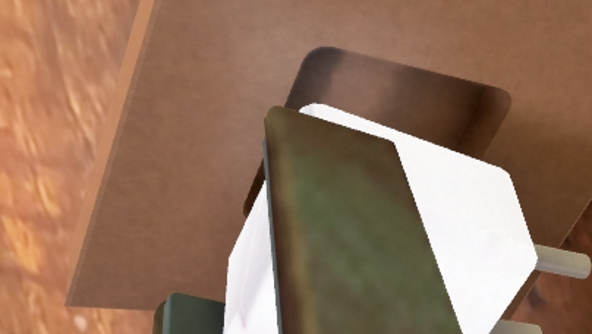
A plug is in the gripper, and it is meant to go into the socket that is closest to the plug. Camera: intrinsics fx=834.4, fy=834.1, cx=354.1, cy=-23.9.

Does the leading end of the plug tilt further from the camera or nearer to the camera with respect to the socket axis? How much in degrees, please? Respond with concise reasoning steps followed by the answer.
If it were straight, the plug would be seen about 50° from end-on
It's seen about 45° from end-on
Its rear end leans 50 - 45 = 5° nearer to the camera, so its leading end points further from the camera
Answer: 5° further
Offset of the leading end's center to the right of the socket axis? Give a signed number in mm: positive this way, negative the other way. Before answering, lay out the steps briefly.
Leading end at (366, 217), socket at (376, 157)
Gap along the axis ≈ 14.3 mm
Pushed straight in, it lands at (351, 163)
Its miss has a component of 25.8 px to the left
Scale that way ≈ 4.92 px/mm
Offset = 25.8 / 4.92 = 5.2 mm
Answer: -5.2
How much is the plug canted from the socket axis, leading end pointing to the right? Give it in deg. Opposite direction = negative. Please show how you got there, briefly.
Leading end at (366, 217)
10 mm back along its center line: (370, 258)
If it were straight, that would be at (378, 260)
The difference has a component of 6.8 px to the left
At about 5.6 px/mm, that's 6.8 / 5.6 = 1.2 mm
Its rear end leans asin(1.2 / 10) = 7° that way, so its leading end points to the right
Answer: +7
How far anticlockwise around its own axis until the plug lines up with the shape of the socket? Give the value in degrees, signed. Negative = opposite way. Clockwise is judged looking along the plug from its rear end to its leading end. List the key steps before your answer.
Across its leading end, its midline runs from (260, 189) to (466, 243)
Matched to the socket, that would run from (259, 192) to (468, 240)
So it's rolled about 2° clockwise
Answer: +2
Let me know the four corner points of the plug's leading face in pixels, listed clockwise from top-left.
(303, 96), (519, 159), (418, 318), (222, 272)
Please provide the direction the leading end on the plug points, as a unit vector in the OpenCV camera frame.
[-0.06, -0.48, 0.88]
